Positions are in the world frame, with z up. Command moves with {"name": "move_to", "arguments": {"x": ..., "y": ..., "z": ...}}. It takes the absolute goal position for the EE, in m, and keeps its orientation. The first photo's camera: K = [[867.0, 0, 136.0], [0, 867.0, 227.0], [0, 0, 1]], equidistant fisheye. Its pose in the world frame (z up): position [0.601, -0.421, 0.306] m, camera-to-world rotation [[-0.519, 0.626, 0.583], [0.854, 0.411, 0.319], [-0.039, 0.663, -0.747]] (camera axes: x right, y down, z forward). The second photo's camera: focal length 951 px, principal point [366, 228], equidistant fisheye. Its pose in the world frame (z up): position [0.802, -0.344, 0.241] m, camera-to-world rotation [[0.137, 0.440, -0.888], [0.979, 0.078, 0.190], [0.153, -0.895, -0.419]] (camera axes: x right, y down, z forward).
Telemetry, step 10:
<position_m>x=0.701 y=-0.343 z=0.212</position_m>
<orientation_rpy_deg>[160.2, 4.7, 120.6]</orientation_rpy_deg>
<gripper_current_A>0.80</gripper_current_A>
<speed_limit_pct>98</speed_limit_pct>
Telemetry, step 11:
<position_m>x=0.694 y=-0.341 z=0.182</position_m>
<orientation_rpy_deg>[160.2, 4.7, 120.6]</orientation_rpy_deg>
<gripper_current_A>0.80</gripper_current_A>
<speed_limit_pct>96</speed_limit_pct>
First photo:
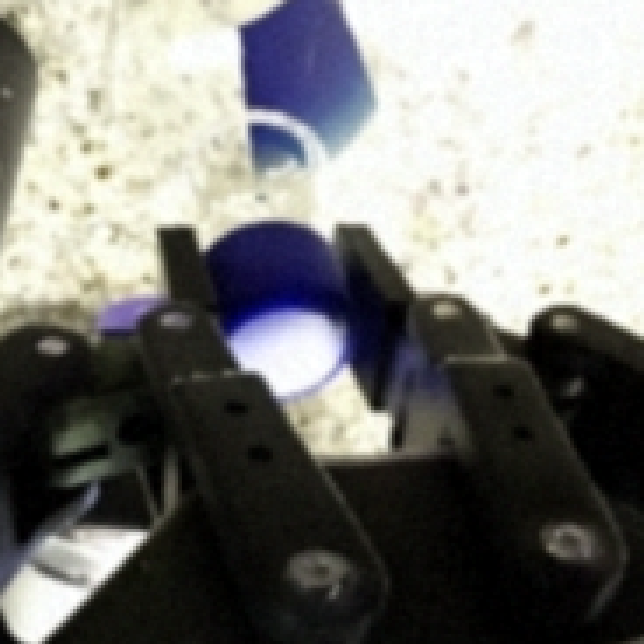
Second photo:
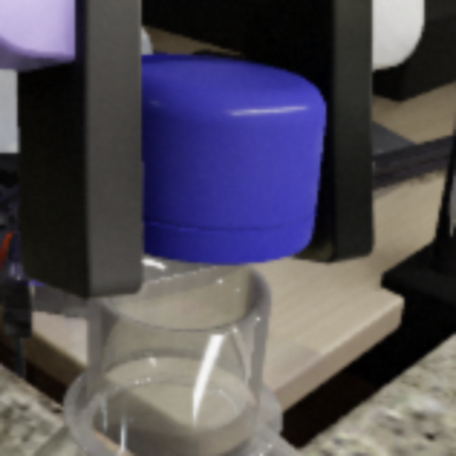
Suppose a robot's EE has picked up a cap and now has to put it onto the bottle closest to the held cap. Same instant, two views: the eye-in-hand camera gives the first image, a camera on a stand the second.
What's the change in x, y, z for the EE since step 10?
x=-0.007 y=0.002 z=-0.030
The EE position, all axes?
x=0.694 y=-0.341 z=0.182
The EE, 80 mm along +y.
{"name": "move_to", "arguments": {"x": 0.694, "y": -0.261, "z": 0.182}}
